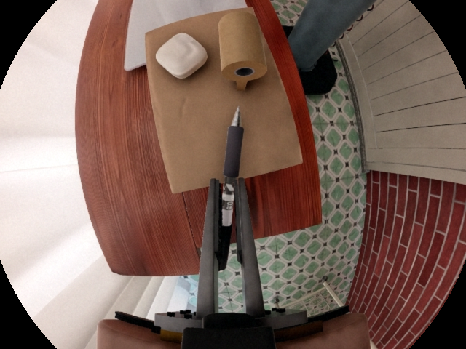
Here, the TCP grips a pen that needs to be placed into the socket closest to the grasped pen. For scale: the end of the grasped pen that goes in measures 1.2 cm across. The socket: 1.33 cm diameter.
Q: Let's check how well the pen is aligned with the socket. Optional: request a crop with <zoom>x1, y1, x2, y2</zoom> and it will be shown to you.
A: <zoom>180, 40, 300, 160</zoom>
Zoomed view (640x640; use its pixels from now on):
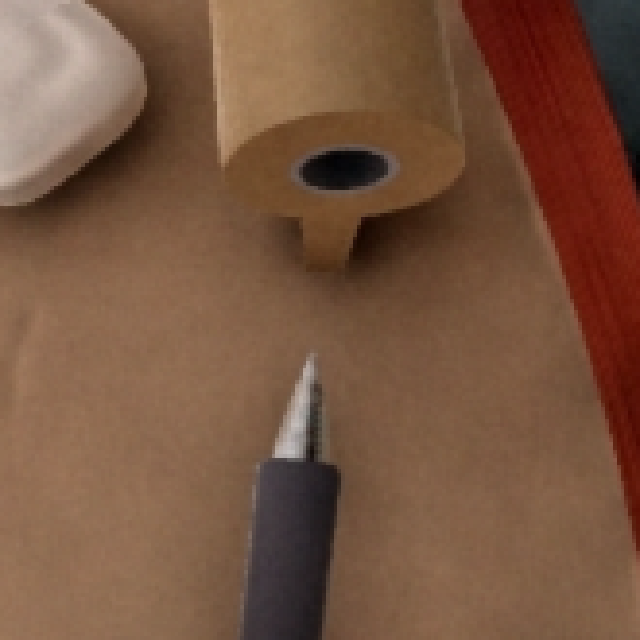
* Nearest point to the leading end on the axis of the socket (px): (362, 350)
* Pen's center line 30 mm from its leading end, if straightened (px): (329, 563)
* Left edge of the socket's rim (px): (299, 174)
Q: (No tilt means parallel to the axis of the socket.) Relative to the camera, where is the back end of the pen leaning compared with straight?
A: Away from the camera
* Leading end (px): (313, 351)
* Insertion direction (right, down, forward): [-0.07, -0.99, -0.11]
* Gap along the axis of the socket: 29 mm
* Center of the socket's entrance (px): (344, 170)
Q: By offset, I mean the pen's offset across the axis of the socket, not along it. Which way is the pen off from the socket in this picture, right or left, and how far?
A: Left, 7 mm
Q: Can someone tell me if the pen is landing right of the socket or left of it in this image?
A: It's landing left of it.
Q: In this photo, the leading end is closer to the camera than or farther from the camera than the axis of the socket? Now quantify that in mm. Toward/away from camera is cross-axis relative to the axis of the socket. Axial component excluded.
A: Closer, 2 mm
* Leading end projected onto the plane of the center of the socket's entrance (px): (297, 170)
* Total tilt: 11°
